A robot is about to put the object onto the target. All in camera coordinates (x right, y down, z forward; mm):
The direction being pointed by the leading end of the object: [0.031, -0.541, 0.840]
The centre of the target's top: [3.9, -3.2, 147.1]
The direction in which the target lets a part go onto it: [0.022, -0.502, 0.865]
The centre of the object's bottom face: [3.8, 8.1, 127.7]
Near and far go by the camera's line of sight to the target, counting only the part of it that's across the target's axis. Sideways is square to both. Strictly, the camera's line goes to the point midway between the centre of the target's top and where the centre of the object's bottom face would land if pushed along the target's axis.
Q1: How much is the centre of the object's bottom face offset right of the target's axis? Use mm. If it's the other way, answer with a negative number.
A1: +0.3
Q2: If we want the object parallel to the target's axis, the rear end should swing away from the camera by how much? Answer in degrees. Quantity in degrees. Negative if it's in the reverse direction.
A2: -2.6
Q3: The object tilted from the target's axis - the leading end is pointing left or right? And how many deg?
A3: 0.5° right
